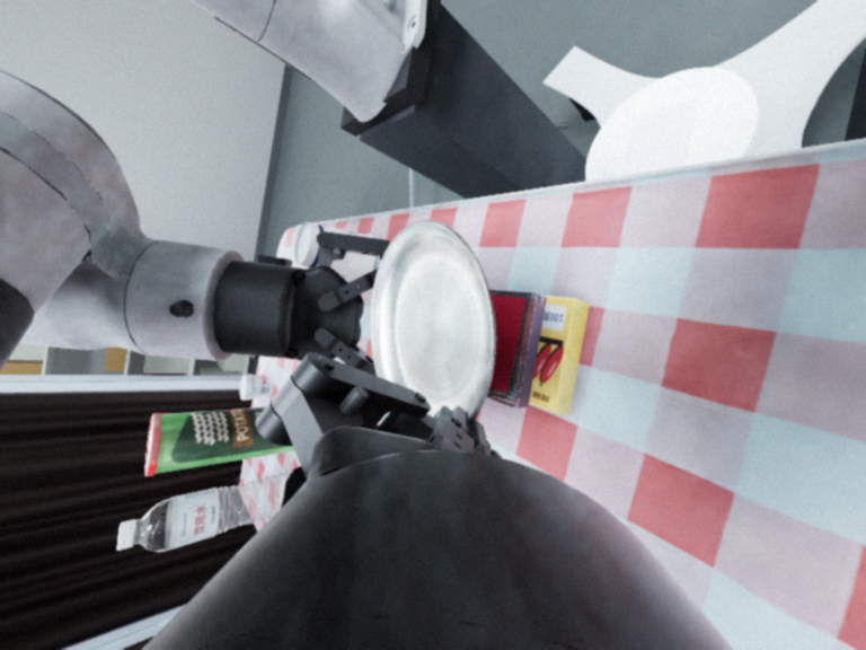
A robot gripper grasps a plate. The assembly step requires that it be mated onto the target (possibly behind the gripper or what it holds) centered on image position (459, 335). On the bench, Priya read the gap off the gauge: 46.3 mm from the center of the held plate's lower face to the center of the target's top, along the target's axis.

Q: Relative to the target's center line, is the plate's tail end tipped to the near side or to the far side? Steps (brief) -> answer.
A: If it were straight, the plate would be seen about 47° from end-on
It's seen about 55° from end-on
Its tail end leans 55 - 47 = 8° to the far side, so its leading end points to the near side
Answer: Far side
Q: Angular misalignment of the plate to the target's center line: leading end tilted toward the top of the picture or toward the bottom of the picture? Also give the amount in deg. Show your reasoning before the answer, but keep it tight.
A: Leading end at (434, 331)
10 mm back along its center line: (421, 332)
If it were straight, that would be at (423, 330)
The difference has a component of 2.2 px toward the bottom of the picture
At about 1.54 px/mm, that's 2.2 / 1.54 = 1.4 mm
Its tail end leans asin(1.4 / 10) = 8° that way, so its leading end points toward the top of the picture
Answer: Up, 8 deg
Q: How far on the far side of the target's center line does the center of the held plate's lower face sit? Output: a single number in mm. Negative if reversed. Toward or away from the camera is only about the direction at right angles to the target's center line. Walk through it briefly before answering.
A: Leading end at (434, 331), target at (459, 335)
Gap along the axis ≈ 46.3 mm
Pushed straight on, it lands at (478, 337)
Its miss has a component of 18.6 px to the near side
Scale that way ≈ 0.96 px/mm
Offset = 18.6 / 0.96 = 19.4 mm
Answer: -19.4
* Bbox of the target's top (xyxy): [404, 283, 539, 409]
